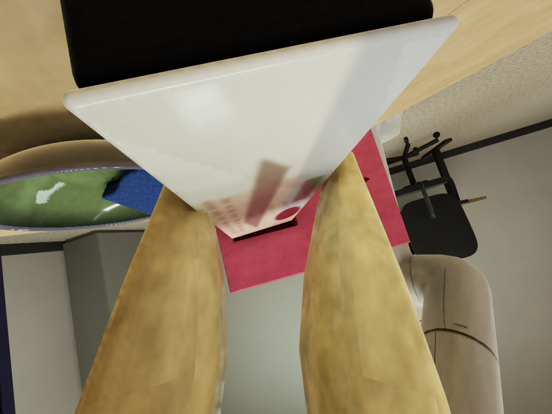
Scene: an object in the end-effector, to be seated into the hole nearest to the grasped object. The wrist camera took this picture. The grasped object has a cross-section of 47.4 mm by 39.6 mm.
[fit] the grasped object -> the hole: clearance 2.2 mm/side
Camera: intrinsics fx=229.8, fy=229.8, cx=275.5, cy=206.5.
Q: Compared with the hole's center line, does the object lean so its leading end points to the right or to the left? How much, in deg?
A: Left, 0.6°

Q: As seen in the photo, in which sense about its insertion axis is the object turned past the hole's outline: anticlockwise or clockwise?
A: anticlockwise

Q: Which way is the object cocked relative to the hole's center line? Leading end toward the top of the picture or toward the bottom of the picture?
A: Down

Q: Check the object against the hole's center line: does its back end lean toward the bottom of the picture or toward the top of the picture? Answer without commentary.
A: Up

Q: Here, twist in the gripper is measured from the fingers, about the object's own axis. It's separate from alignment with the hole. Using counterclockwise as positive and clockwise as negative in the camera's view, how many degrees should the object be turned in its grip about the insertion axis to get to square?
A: -17.6°
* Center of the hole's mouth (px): (259, 206)
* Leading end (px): (255, 205)
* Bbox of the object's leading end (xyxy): [218, 173, 292, 238]
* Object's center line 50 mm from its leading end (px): (253, 184)
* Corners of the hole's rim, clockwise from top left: (220, 187), (283, 172), (298, 225), (233, 242)
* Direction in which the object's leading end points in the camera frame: [-0.07, 0.22, 0.97]

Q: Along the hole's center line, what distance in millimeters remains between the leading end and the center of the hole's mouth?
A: Hard to tell when looking along the axis: roughly 1 to 20 mm. A side view would help.
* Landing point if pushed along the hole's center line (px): (255, 206)
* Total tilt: 3.3°
